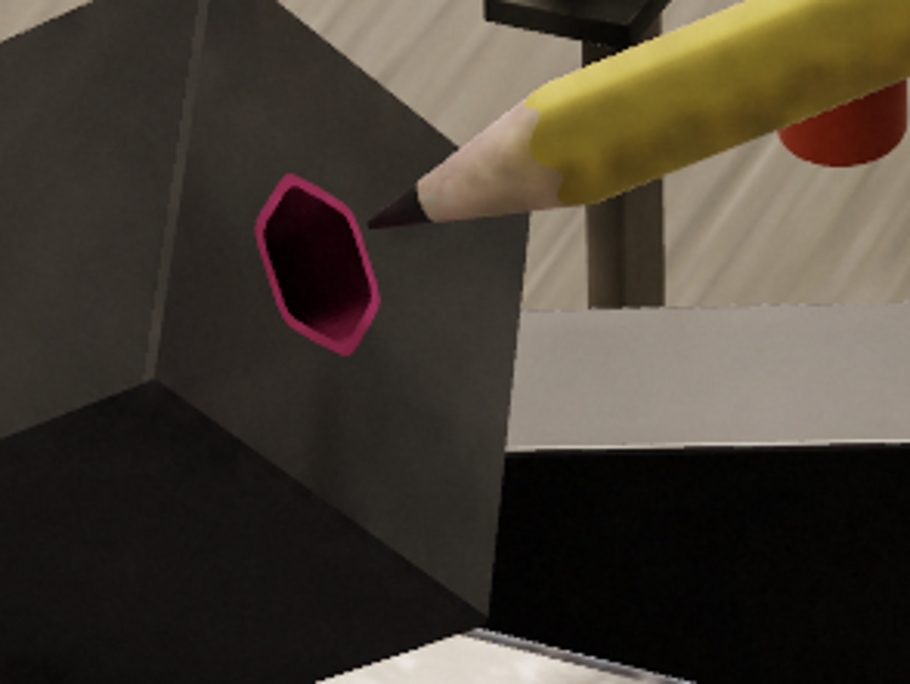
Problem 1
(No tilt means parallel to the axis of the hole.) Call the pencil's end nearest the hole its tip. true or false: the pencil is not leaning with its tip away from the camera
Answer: true

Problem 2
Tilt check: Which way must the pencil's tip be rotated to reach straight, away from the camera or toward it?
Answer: The tip must be rotated 14° away from the camera.

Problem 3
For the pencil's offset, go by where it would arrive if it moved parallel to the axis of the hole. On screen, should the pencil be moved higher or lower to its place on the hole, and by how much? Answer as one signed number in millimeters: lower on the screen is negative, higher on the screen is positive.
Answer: -1.0 mm

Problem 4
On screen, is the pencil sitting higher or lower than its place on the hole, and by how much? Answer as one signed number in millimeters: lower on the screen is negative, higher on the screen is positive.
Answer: +1.0 mm

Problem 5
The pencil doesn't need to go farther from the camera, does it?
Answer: No, it doesn't.

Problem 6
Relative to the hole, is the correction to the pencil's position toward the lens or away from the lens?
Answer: Toward the lens

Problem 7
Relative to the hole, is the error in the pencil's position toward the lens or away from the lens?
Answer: Away from the lens
